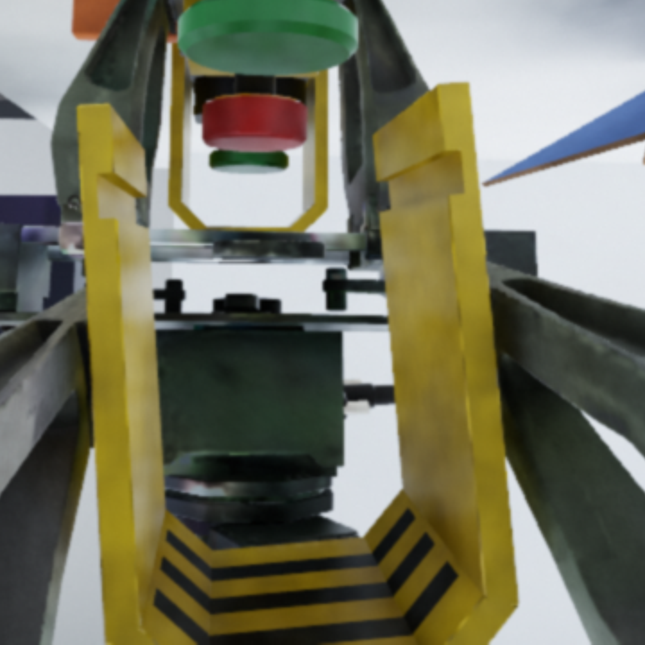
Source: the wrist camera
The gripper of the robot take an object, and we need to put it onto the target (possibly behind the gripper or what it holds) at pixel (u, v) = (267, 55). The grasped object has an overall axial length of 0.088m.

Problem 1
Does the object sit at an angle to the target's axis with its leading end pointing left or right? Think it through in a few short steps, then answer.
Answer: Leading end at (266, 121)
50 mm back along its center line: (286, 402)
If it were straight, that would be at (262, 404)
The difference has a component of 24.0 px right
At about 5.71 px/mm, that's 24.0 / 5.71 = 4.2 mm
Its back end leans asin(4.2 / 50) = 5° that way, so its leading end points left
Final answer: left
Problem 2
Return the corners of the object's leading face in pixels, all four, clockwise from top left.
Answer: (76, 104), (470, 81), (395, 132), (120, 150)
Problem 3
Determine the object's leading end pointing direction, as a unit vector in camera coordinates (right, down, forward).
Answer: [-0.07, -0.99, 0.08]
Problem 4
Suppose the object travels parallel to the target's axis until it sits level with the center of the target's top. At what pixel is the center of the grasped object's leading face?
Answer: (266, 60)
